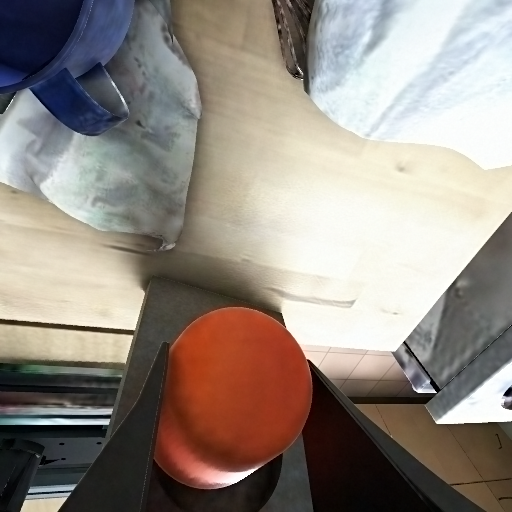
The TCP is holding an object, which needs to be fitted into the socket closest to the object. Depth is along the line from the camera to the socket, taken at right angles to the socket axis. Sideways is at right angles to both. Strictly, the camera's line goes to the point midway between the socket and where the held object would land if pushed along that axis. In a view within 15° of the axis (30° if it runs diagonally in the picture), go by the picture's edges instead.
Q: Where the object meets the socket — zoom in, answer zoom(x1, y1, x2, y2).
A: zoom(110, 242, 380, 512)
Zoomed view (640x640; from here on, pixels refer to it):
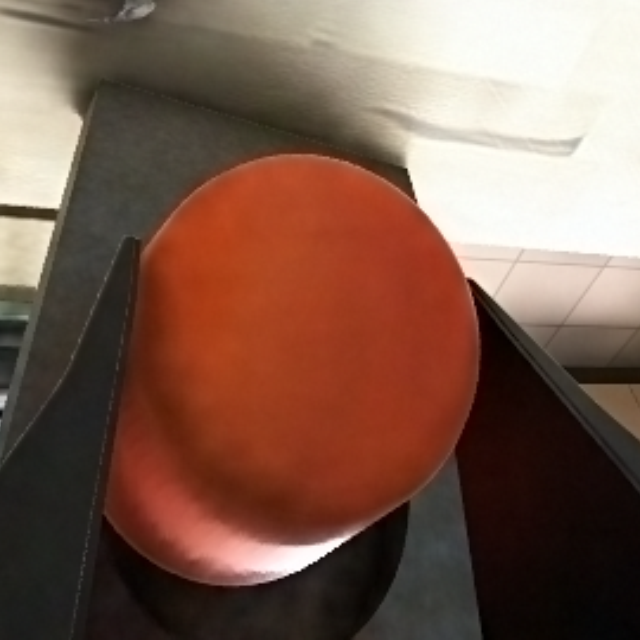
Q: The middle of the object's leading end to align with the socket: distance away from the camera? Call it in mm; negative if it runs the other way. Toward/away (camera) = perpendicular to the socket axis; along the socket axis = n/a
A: -0.8
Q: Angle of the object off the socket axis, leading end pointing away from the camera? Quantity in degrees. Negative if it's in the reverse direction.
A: 17
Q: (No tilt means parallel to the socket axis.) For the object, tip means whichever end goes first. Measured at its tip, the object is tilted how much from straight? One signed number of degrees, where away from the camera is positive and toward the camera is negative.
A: +17°
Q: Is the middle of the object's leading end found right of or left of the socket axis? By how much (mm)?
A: 12.0 mm left
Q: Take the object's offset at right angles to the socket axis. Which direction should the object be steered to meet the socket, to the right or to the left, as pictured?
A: It should be steered to the right.
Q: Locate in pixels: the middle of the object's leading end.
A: [248, 374]
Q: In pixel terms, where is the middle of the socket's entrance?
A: [263, 441]
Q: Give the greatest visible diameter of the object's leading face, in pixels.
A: 363
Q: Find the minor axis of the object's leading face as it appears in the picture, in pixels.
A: 324
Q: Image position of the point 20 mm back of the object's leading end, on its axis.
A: [270, 344]
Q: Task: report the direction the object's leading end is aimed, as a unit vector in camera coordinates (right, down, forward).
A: [-0.33, 0.66, 0.67]
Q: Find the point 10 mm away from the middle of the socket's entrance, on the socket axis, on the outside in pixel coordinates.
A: [282, 419]
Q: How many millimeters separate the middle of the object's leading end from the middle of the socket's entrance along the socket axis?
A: 11.4 mm
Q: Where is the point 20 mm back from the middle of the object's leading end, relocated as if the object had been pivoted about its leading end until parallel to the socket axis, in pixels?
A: [286, 323]
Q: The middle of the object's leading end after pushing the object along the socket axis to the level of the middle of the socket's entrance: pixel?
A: [228, 400]
